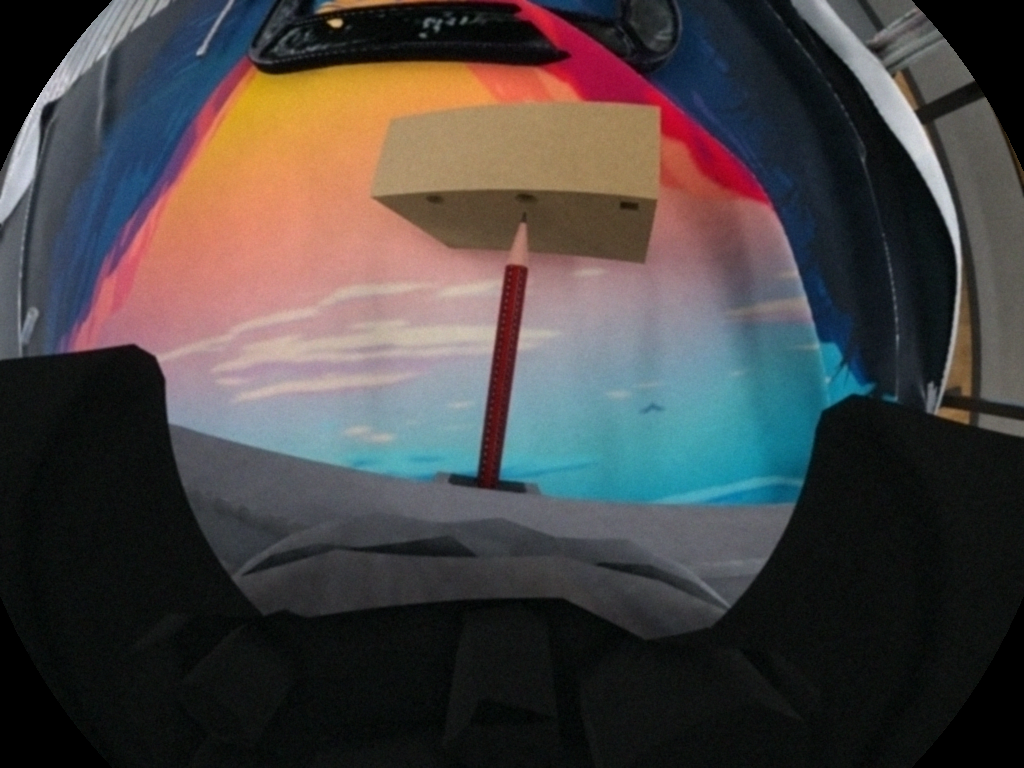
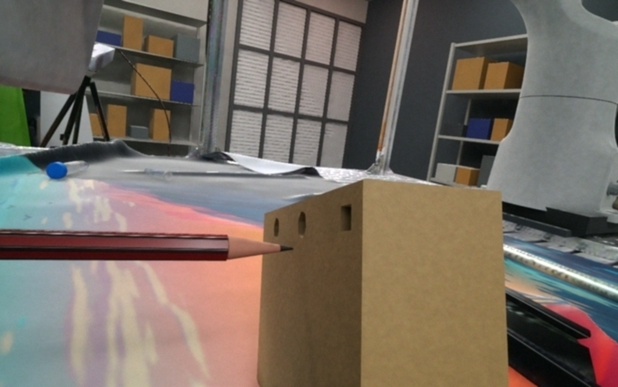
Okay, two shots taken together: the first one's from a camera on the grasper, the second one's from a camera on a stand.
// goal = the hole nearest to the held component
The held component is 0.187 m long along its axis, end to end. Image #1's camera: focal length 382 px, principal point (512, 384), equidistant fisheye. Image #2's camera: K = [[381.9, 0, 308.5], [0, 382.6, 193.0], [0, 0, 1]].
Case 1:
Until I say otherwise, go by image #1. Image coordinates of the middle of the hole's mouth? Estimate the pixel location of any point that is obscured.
(526, 199)
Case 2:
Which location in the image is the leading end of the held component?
(524, 212)
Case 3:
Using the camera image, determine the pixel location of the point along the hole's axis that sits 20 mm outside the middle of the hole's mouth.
(517, 259)
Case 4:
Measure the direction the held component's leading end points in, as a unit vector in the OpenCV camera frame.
[0.14, -0.99, -0.09]
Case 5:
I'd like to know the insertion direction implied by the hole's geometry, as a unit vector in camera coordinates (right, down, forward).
[0.14, -0.99, -0.07]
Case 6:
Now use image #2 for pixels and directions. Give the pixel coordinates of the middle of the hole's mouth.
(301, 224)
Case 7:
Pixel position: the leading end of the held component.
(293, 248)
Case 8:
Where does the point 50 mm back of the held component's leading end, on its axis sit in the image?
(100, 245)
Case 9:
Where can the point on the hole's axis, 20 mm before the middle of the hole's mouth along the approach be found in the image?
(232, 221)
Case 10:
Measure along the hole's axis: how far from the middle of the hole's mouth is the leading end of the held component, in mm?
1.7 mm
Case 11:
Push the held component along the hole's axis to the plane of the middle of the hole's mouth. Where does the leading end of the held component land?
(299, 248)
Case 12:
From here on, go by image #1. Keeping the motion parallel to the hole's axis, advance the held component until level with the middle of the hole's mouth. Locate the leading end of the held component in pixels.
(525, 207)
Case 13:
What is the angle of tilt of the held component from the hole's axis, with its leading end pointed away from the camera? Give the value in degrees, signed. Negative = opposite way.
-1
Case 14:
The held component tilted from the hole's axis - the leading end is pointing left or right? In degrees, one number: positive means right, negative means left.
0
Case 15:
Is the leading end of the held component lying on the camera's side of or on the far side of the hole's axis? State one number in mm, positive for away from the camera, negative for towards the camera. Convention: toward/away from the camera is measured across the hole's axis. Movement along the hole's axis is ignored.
7.3
